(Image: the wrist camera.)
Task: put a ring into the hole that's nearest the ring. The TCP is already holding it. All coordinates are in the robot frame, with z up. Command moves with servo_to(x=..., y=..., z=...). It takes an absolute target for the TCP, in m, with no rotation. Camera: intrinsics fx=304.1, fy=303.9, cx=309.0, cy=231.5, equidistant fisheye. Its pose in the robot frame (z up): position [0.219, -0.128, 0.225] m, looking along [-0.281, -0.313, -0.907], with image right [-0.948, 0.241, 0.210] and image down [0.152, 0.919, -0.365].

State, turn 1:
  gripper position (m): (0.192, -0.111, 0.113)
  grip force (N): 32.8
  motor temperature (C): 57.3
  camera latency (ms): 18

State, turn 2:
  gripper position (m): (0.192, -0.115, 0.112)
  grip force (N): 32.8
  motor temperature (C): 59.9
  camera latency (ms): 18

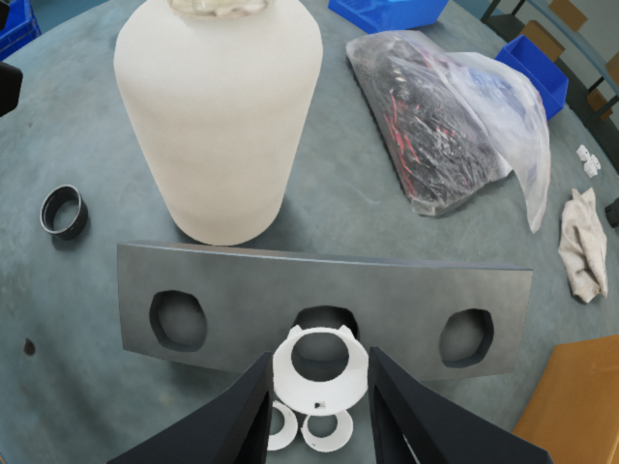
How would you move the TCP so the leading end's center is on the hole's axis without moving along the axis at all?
servo_to(x=0.190, y=-0.114, z=0.113)
